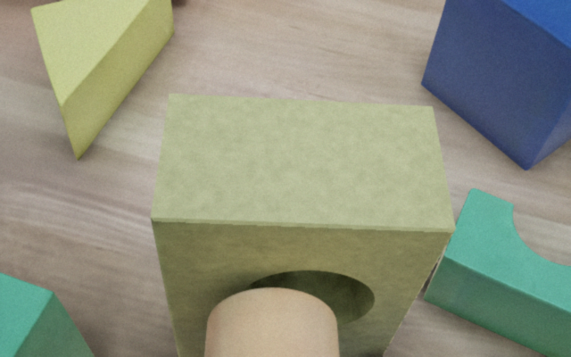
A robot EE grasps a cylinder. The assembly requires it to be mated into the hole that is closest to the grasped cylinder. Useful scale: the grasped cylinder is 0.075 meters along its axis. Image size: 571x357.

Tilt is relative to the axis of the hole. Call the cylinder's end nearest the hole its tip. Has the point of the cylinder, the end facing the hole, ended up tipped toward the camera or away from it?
Away from it
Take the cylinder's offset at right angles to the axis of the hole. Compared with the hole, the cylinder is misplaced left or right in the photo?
Left
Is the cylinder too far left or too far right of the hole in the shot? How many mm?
Left, 10.3 mm
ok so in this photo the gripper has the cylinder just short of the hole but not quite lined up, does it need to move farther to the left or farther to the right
farther to the right
